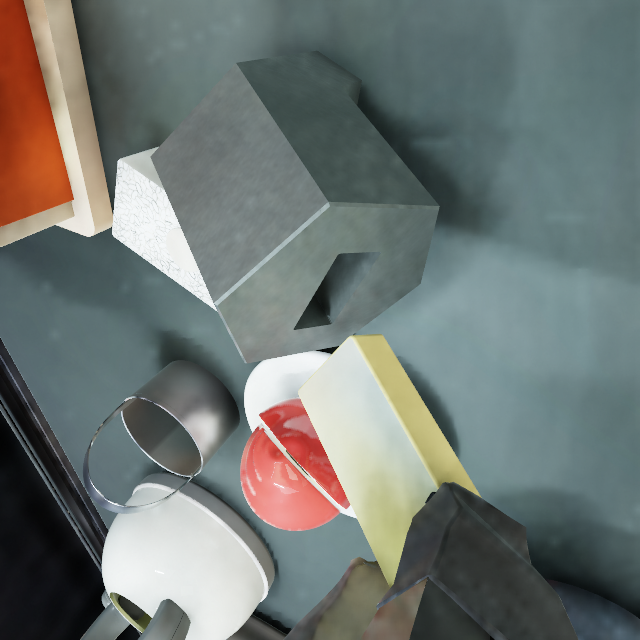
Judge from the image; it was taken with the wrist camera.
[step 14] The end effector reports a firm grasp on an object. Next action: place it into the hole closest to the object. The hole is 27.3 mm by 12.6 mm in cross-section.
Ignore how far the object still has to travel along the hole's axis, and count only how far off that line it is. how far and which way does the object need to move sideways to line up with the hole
8.0 mm right
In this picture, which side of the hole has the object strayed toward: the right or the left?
It has strayed toward the left.
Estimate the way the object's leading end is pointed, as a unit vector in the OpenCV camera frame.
[-0.43, -0.79, 0.44]
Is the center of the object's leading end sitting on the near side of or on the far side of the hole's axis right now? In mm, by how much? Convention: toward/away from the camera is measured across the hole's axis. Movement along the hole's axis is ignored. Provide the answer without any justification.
Far side, 11.3 mm
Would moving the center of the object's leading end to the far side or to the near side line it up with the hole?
Near side
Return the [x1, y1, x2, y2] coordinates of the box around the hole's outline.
[292, 251, 381, 330]
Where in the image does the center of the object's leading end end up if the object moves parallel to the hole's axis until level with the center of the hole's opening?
(317, 326)
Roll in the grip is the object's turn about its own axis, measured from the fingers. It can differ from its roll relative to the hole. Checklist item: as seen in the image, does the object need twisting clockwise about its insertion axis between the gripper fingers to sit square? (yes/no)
No
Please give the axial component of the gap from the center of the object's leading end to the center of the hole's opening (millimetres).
11.4 mm
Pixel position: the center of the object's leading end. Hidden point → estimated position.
(337, 362)
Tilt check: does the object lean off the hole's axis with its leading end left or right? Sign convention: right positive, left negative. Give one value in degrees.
1
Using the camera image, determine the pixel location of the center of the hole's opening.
(335, 293)
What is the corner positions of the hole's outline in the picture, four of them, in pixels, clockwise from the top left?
(338, 253), (381, 251), (332, 324), (292, 330)
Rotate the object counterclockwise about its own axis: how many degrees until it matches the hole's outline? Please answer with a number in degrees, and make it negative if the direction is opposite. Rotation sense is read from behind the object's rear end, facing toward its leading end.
9
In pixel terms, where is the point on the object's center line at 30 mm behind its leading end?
(397, 473)
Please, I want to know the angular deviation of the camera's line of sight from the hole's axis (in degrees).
61°
